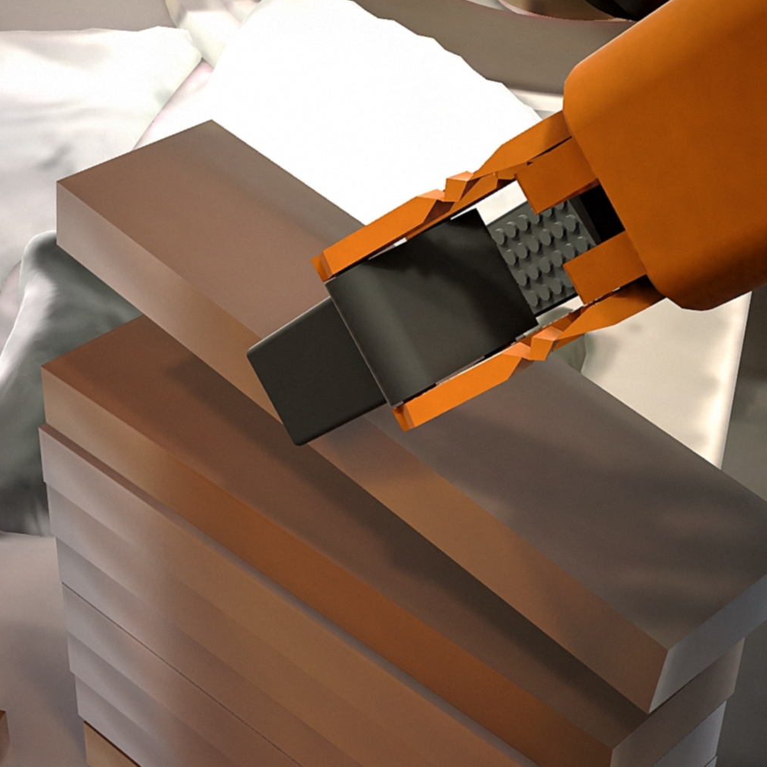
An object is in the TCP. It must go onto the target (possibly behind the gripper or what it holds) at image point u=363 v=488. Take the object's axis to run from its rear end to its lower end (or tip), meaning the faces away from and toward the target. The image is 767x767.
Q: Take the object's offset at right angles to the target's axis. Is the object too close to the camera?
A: Yes.
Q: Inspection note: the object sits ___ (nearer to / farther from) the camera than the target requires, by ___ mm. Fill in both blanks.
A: Nearer to, 9 mm
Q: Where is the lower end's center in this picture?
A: (394, 407)
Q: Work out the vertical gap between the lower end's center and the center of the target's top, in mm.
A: 30
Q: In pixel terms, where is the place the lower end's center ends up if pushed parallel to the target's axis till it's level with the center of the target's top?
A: (390, 515)
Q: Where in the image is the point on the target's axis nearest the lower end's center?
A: (366, 380)
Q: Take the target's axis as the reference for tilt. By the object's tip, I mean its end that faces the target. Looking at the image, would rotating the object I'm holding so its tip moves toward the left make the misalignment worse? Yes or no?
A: Yes
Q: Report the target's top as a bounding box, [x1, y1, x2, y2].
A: [38, 294, 748, 751]
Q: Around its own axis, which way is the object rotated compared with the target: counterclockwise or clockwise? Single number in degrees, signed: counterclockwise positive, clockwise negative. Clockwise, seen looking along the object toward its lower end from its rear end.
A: -2
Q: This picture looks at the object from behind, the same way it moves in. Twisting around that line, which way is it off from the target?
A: Clockwise.
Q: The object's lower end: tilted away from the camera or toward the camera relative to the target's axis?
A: away
